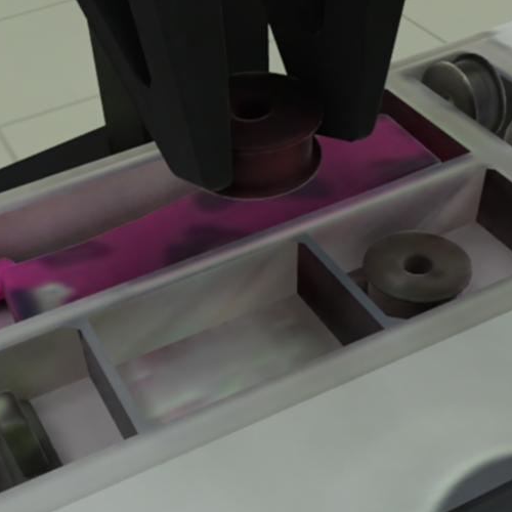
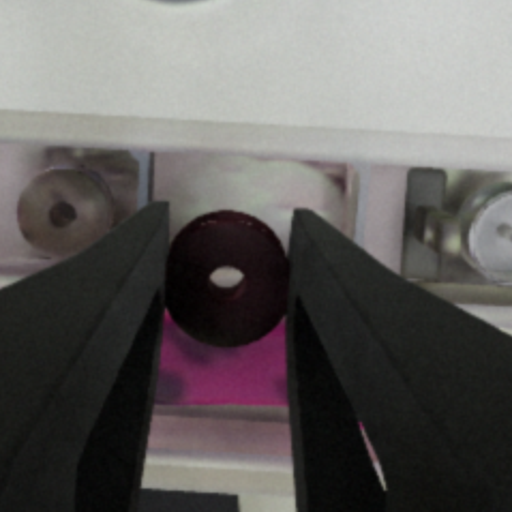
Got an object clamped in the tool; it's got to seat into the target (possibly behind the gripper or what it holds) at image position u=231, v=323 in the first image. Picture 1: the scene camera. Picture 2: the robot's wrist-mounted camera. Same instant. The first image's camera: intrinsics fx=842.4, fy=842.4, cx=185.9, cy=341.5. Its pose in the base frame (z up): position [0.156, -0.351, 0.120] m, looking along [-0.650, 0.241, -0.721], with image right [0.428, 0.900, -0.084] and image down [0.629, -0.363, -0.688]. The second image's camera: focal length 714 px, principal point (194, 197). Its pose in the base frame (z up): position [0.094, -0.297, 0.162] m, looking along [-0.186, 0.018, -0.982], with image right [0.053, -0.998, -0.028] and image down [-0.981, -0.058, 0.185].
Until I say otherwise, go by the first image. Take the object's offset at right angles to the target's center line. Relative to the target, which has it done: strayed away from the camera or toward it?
away

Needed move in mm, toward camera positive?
3.1 mm

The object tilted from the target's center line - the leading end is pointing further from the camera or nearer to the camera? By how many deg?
0 deg

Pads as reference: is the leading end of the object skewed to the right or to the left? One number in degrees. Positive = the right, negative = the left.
1

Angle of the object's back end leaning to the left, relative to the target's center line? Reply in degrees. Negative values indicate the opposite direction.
0

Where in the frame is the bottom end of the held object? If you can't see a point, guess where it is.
(252, 158)

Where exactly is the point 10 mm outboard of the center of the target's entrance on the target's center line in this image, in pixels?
(228, 280)

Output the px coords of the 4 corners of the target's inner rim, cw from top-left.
(85, 317), (298, 235), (385, 329), (149, 429)

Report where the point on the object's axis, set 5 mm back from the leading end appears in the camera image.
(251, 129)

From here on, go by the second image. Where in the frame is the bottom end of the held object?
(226, 270)

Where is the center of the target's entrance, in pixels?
(250, 225)

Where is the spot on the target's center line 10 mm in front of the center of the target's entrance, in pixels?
(252, 236)

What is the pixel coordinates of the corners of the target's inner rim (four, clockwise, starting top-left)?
(148, 150), (362, 162), (349, 297), (143, 285)

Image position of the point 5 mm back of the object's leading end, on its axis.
(226, 278)

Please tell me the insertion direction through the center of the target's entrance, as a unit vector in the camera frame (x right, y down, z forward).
[0.03, -0.18, 0.98]

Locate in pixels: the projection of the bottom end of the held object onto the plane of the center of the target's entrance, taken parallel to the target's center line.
(223, 227)

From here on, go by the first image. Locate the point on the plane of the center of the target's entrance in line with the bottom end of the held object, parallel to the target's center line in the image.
(257, 309)

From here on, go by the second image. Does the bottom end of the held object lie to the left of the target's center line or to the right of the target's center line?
left

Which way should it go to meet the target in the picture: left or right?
Right
